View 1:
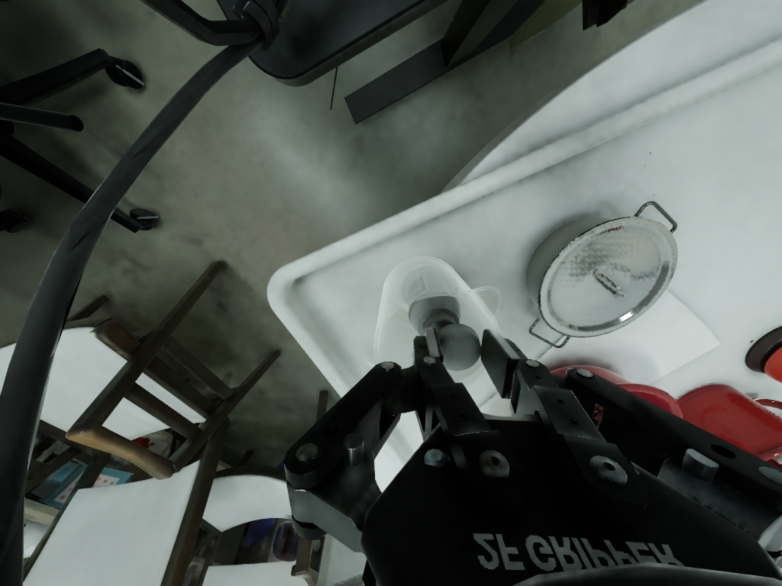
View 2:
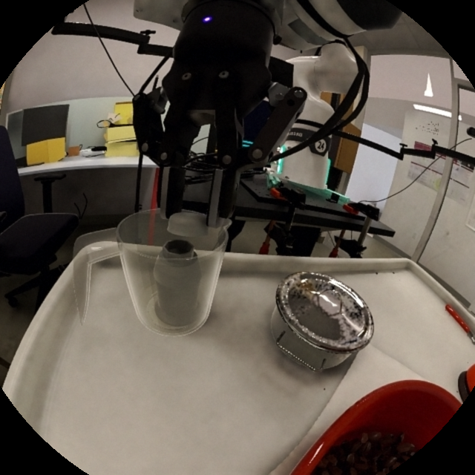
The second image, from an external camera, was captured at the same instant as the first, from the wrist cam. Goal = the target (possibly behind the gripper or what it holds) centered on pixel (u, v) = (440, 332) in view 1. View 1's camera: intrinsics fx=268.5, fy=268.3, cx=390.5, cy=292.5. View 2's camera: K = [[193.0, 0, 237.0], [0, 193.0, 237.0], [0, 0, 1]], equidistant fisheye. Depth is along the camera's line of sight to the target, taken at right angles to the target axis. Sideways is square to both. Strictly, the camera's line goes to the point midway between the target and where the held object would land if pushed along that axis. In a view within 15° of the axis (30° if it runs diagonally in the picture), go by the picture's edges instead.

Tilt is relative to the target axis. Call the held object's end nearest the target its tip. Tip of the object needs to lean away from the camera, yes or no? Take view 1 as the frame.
No
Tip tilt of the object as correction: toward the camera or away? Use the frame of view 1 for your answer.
As correction, the tip should be tilted 11° toward the camera.
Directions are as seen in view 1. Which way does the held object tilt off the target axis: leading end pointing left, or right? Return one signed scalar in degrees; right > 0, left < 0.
0
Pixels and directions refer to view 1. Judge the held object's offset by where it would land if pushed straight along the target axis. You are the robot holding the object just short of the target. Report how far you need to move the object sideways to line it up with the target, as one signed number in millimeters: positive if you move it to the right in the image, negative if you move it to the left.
-6.5 mm
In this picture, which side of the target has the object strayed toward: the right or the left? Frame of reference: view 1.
It has strayed toward the right.
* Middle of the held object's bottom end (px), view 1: (455, 345)
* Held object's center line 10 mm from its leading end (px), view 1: (458, 353)
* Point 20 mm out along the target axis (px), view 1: (447, 352)
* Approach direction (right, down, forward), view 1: [-0.03, -0.46, 0.89]
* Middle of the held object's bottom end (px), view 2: (188, 230)
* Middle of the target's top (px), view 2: (178, 246)
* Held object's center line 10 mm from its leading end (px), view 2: (189, 216)
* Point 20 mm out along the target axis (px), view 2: (179, 221)
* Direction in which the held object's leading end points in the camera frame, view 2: [-0.15, 0.95, 0.26]
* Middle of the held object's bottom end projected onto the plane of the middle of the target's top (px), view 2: (187, 248)
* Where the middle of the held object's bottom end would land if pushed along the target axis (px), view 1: (450, 331)
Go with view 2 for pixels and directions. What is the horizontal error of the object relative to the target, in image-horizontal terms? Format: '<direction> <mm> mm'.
right 6.4 mm
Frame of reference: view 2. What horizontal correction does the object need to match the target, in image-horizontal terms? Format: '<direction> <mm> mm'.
left 6.4 mm
